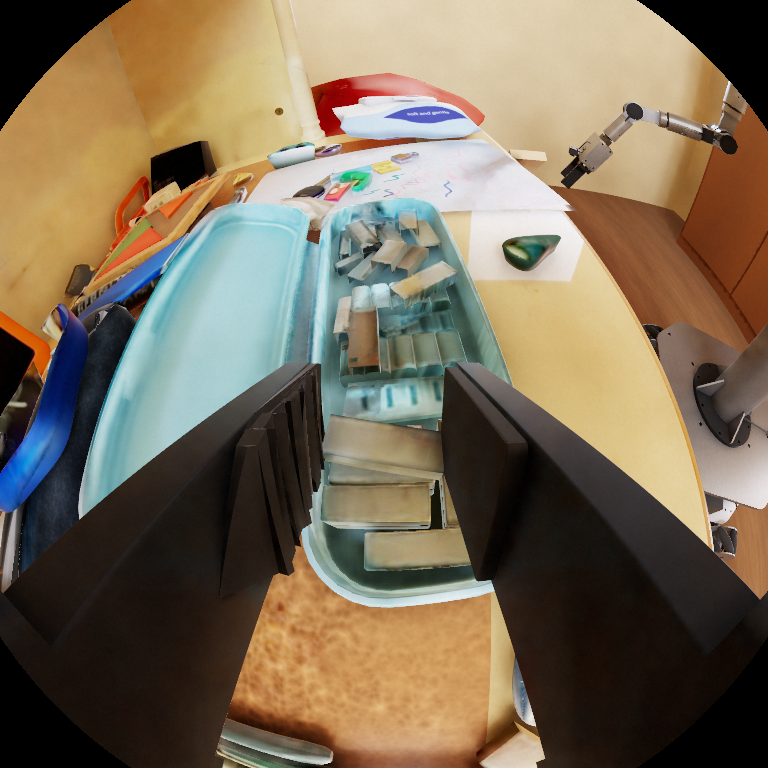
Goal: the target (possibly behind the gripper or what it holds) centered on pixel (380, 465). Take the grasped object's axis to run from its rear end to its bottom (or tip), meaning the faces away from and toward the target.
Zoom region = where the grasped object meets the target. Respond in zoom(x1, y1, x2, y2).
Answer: zoom(280, 320, 530, 570)
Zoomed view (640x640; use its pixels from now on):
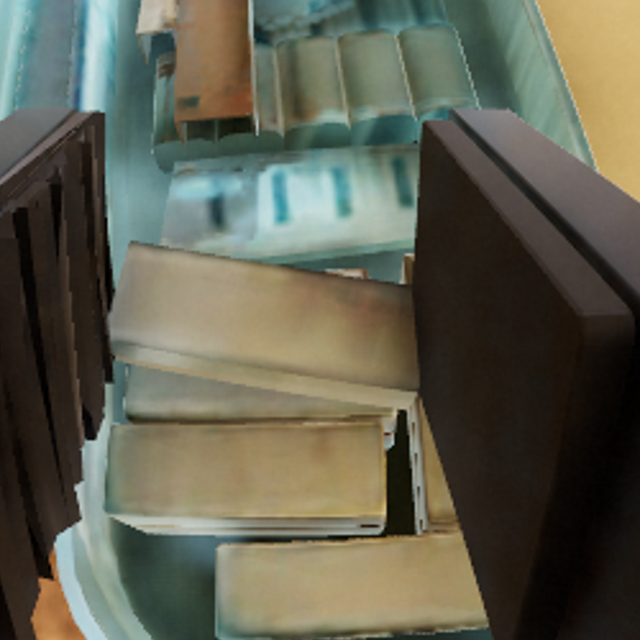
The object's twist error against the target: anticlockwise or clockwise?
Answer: The twist error is clockwise.
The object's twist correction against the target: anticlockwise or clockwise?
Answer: The twist correction is anticlockwise.
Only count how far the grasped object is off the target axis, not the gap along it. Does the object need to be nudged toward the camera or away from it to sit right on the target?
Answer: Toward it
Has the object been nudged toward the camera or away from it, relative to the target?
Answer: Away from it
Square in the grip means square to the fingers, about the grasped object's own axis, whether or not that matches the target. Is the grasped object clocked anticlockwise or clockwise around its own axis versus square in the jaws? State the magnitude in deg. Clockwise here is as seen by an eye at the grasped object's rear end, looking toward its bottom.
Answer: 10° clockwise
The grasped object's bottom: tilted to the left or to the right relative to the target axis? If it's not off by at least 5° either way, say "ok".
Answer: Left
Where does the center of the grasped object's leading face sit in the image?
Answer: (267, 337)
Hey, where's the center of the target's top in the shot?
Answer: (257, 373)
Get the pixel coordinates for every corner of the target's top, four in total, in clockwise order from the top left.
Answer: (127, 330), (394, 323), (399, 416), (119, 420)
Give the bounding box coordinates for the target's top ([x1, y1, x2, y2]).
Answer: [119, 323, 399, 420]
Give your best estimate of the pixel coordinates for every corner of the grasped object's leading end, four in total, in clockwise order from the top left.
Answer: (137, 265), (418, 310), (408, 410), (111, 360)
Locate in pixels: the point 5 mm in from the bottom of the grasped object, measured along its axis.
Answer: (267, 319)
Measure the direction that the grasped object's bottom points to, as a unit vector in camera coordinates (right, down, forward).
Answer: [0.00, 0.56, 0.83]
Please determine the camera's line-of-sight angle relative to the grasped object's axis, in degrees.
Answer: 22
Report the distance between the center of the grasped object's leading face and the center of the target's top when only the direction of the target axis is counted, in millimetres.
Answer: 8.0
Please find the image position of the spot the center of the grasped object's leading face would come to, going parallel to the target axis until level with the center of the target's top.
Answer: (275, 359)
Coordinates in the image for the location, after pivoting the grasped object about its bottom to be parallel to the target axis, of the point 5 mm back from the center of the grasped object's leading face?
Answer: (261, 321)
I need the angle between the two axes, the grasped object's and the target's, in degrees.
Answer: 7
